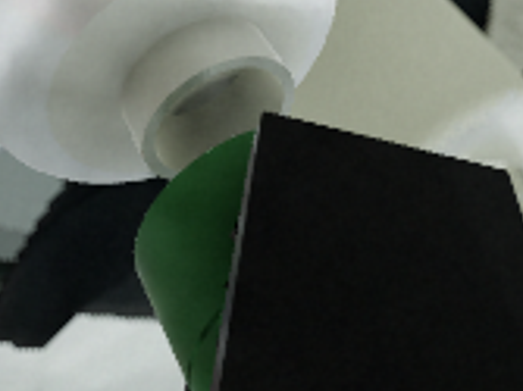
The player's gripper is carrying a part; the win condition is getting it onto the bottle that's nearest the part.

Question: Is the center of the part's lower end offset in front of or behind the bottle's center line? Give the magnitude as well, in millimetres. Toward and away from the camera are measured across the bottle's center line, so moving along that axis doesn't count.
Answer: behind, 0.6 mm
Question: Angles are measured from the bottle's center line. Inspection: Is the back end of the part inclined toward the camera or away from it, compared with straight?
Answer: The back end is inclined 4° toward the camera.
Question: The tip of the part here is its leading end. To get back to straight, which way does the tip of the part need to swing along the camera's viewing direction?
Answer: Toward the camera
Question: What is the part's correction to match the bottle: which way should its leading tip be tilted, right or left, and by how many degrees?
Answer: Right, 3 degrees
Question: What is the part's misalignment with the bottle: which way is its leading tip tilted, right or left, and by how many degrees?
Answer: Left, 3 degrees
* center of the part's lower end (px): (241, 212)
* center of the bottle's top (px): (222, 122)
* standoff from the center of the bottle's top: 14.5 mm
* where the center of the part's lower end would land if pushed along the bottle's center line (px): (200, 138)
